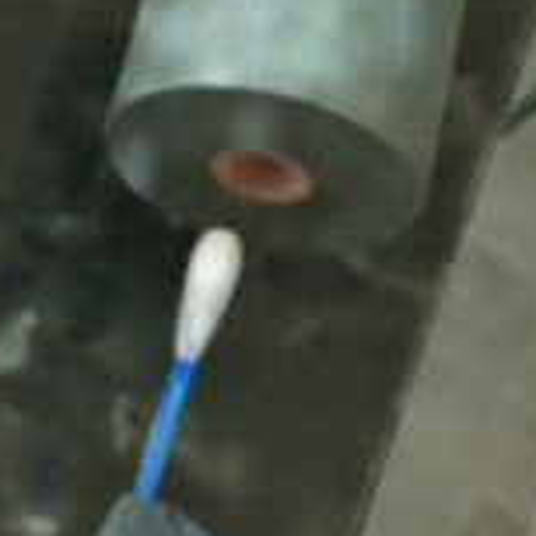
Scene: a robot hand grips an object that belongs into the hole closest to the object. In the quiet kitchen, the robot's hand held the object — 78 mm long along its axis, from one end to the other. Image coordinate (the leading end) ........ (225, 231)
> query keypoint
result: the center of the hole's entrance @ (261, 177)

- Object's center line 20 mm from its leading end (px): (176, 390)
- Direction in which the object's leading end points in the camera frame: [0.29, -0.93, 0.22]
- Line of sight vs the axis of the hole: 62 degrees
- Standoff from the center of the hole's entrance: 6 mm
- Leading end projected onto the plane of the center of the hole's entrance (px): (236, 188)
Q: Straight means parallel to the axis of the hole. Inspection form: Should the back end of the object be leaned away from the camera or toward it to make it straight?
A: The back end should be leaned 9° toward the camera.
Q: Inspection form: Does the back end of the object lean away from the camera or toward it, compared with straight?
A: The back end leans 9° away from the camera.
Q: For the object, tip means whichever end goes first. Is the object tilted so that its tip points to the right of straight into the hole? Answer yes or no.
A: yes
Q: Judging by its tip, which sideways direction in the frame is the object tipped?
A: Right
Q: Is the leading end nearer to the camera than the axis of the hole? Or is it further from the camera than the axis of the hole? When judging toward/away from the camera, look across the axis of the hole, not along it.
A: Further
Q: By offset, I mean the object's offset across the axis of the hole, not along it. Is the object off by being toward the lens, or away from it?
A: Away from the lens, 4 mm.
